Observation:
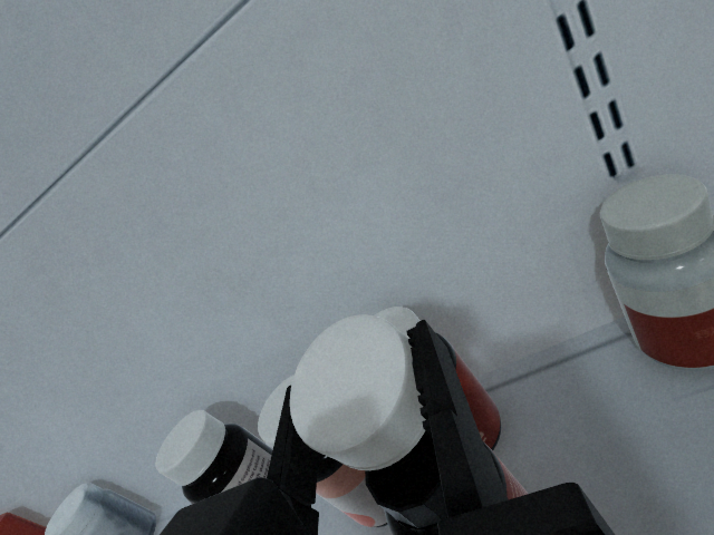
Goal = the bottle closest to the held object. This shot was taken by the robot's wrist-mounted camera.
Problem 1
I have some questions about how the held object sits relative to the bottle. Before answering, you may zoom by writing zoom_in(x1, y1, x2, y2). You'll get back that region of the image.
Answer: zoom_in(190, 185, 540, 535)
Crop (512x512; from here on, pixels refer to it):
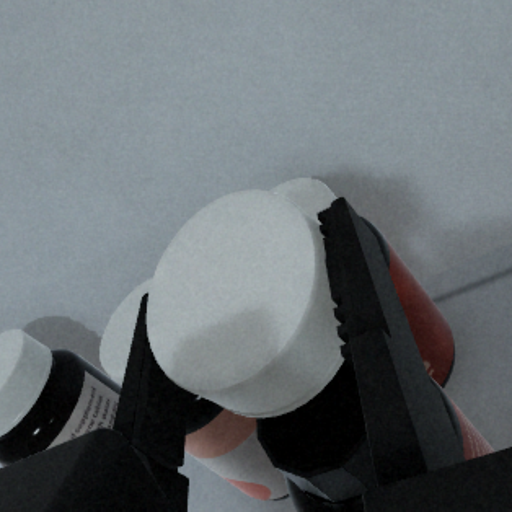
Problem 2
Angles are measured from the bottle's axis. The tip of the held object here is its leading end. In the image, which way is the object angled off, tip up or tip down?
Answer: Tip up
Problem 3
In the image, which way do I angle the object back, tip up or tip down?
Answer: Tip down
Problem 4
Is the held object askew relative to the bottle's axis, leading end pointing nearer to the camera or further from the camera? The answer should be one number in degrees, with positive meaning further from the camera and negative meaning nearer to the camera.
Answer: 10
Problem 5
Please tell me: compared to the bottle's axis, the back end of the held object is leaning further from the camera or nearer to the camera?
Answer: nearer
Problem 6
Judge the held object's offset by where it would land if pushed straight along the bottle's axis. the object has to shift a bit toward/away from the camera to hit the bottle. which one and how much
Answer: away, 8.7 mm
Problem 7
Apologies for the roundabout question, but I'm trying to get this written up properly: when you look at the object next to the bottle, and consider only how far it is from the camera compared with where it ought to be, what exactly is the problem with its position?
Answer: It's too close to the camera
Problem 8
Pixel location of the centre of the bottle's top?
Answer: x=315, y=397
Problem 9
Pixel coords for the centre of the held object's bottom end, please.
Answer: x=269, y=308
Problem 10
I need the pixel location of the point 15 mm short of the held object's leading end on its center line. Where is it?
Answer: x=234, y=286
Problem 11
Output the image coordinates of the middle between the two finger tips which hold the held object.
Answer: x=253, y=269
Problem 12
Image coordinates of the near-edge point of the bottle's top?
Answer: x=362, y=445
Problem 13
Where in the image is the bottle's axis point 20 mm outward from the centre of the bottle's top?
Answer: x=278, y=362
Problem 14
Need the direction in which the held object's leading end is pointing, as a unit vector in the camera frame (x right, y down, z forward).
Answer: [0.56, 0.55, 0.62]
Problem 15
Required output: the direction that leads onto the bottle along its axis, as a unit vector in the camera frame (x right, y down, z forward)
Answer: [0.56, 0.70, 0.45]
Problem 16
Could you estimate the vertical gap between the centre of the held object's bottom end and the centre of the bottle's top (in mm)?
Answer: 42.7 mm
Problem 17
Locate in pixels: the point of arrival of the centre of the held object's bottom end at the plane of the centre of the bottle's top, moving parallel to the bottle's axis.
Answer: x=352, y=392
